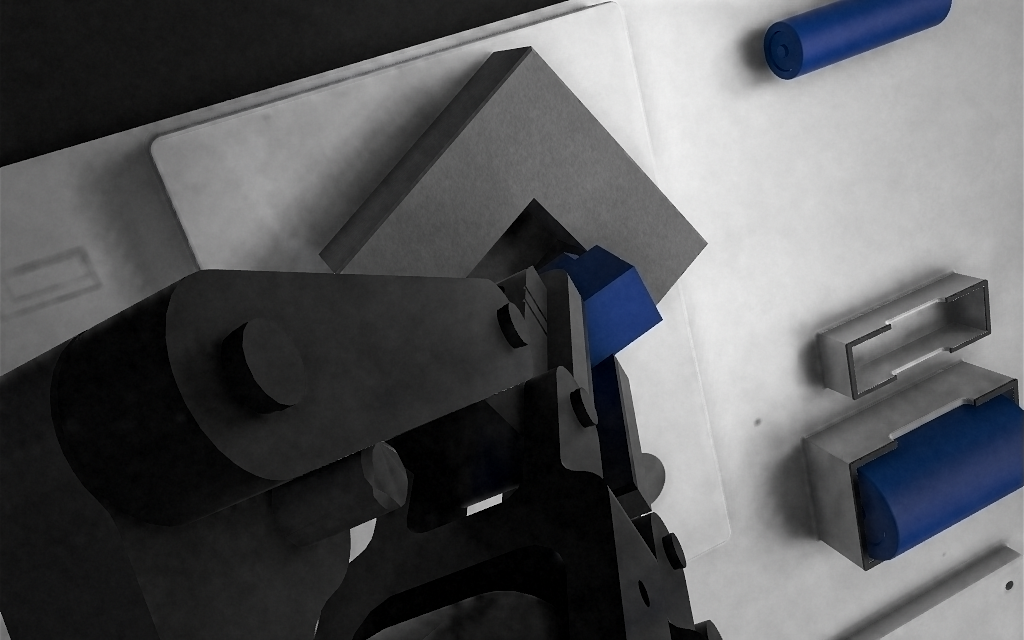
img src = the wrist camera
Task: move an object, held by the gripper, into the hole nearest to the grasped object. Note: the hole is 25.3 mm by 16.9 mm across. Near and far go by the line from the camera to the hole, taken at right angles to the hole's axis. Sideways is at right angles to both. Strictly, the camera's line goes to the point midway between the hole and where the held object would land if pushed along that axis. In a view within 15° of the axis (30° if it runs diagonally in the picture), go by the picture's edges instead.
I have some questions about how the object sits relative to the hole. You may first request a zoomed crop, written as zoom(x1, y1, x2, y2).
zoom(330, 100, 670, 440)
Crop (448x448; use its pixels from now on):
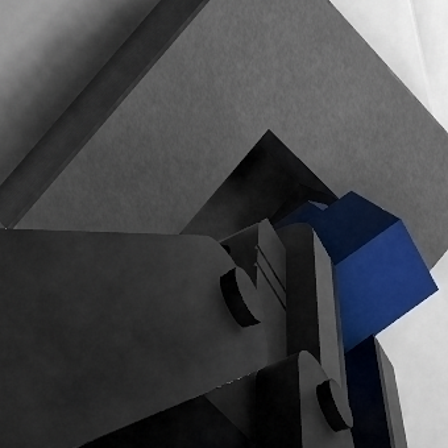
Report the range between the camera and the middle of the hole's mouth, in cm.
16.7 cm
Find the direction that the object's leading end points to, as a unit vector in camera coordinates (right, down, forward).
[-0.32, -0.32, 0.89]
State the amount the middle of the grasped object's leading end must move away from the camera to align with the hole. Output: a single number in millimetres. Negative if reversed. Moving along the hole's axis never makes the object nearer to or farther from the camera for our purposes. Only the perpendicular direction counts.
-5.4
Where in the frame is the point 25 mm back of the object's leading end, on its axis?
(355, 297)
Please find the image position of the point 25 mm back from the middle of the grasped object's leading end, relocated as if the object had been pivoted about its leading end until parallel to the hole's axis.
(362, 282)
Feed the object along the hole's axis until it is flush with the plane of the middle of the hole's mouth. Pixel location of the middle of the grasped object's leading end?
(280, 240)
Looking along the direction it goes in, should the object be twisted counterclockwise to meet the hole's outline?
Yes.
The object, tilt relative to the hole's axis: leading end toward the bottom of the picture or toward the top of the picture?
Up
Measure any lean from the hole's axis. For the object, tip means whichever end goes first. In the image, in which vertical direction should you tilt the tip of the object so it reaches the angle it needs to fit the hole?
Down
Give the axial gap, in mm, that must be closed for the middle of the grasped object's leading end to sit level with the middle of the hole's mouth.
3.0 mm
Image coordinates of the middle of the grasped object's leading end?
(287, 244)
